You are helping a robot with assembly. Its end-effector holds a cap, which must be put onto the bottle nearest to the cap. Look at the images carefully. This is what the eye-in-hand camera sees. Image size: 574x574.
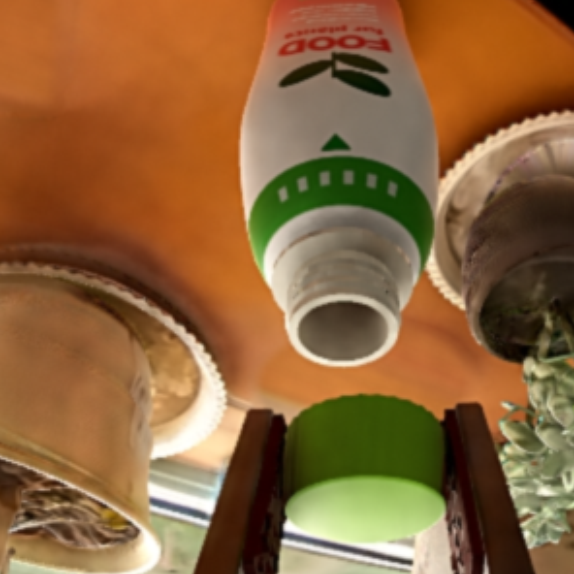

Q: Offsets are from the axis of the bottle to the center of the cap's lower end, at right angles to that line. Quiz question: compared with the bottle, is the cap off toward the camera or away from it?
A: Away from it
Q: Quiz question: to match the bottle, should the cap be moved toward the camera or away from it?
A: Toward it
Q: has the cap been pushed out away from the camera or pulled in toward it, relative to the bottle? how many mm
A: pushed out away from the camera, 2 mm
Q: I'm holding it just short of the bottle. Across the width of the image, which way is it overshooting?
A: To the right.
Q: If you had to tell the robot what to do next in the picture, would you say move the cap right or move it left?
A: I'd say move it left.
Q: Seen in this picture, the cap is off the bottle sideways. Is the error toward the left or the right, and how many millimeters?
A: Toward the right, 4 mm
